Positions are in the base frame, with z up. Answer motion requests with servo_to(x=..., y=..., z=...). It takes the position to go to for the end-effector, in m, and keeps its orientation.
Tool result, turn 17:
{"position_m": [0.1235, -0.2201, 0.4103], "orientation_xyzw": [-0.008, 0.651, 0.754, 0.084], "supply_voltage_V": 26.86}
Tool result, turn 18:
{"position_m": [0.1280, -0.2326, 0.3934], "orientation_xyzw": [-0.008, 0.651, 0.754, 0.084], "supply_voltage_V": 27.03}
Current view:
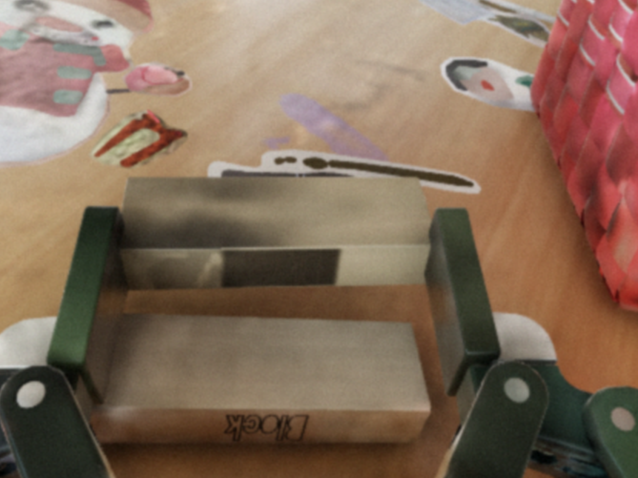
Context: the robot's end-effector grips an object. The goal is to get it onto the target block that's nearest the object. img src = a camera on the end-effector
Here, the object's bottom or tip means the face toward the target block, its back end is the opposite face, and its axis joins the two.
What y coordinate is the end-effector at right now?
-0.2326
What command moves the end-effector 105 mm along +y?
servo_to(x=0.1280, y=-0.1276, z=0.3934)
